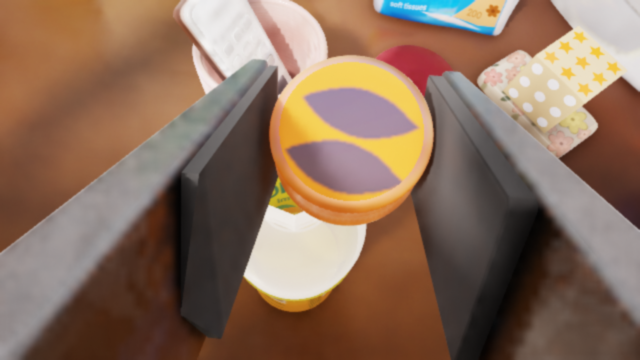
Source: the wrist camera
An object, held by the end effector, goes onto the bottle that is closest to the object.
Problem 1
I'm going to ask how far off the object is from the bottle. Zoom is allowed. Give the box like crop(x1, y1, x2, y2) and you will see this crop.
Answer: crop(210, 0, 530, 320)
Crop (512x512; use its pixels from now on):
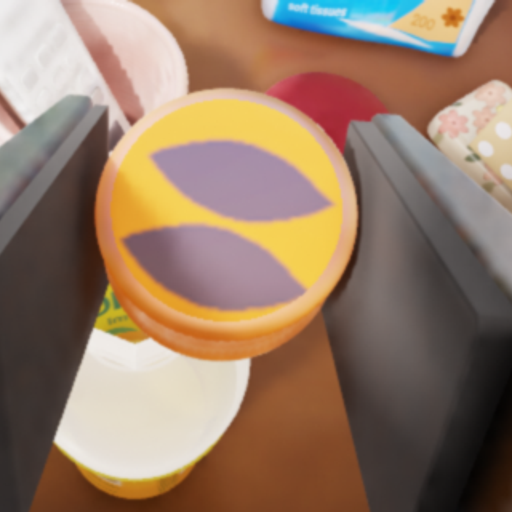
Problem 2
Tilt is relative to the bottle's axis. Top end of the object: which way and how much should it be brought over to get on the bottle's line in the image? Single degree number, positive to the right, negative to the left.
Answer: 4.0°
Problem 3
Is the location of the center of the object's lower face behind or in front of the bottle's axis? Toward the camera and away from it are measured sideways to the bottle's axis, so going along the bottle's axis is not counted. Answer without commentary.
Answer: in front
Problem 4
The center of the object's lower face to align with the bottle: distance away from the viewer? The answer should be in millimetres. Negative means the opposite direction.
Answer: 4.1
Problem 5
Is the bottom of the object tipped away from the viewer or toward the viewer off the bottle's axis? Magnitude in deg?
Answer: 9.8° away
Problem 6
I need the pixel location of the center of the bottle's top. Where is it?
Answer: (135, 282)
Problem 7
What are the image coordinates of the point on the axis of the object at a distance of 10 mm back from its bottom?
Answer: (222, 229)
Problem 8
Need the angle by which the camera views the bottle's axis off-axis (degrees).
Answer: 19.6
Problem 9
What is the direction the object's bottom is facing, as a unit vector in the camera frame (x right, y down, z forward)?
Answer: [0.03, 0.17, 0.98]
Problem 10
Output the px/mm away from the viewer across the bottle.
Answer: 4.7
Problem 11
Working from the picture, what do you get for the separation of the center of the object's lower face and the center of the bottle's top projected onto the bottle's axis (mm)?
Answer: 32.5
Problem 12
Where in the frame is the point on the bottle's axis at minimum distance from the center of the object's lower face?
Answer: (134, 210)
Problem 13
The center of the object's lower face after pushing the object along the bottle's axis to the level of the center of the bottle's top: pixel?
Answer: (199, 310)
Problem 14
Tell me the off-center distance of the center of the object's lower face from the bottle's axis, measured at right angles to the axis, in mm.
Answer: 14.1
